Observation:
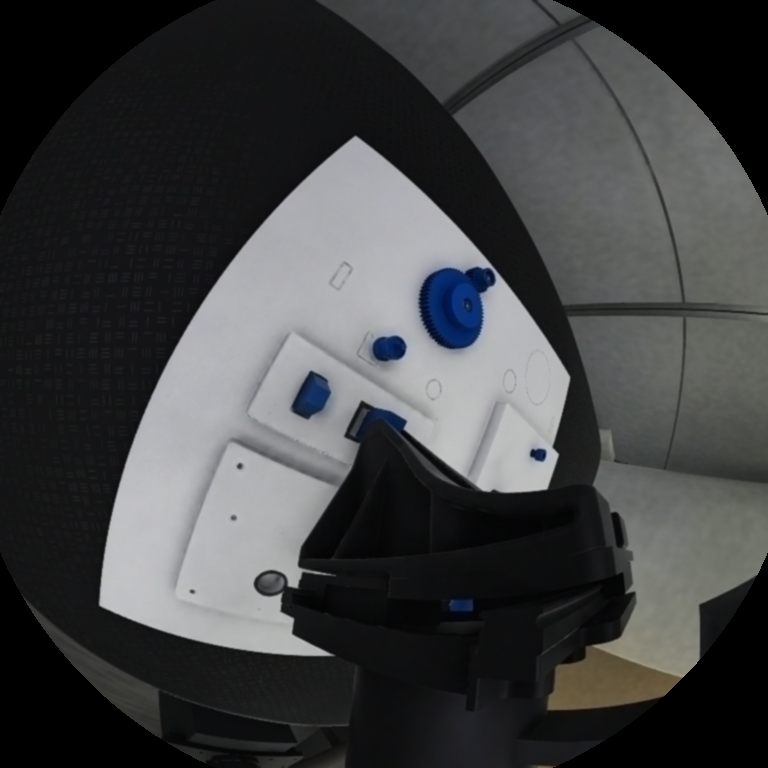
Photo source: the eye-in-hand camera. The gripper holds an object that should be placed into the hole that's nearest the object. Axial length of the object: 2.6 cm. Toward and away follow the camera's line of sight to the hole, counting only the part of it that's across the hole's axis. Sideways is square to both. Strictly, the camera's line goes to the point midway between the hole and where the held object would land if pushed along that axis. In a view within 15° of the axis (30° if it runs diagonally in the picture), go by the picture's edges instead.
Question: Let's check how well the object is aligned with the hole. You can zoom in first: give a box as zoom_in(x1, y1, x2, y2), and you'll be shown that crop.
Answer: zoom_in(300, 370, 400, 470)
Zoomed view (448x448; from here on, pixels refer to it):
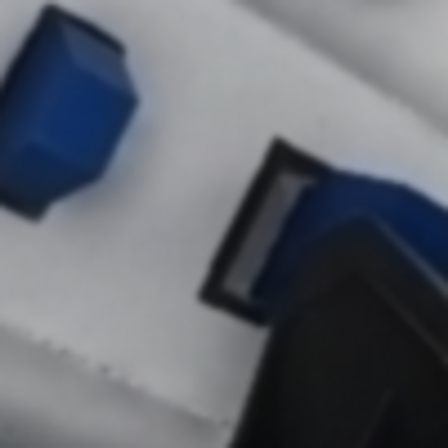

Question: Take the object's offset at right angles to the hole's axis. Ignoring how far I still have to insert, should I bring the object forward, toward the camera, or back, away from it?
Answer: I should bring it forward.
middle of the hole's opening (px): [282, 240]
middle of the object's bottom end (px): [299, 252]
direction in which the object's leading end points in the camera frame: [-0.50, -0.03, 0.87]
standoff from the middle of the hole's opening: 2.3 mm
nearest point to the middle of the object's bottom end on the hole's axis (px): [290, 243]
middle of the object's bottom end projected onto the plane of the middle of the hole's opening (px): [291, 249]
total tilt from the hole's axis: 2°
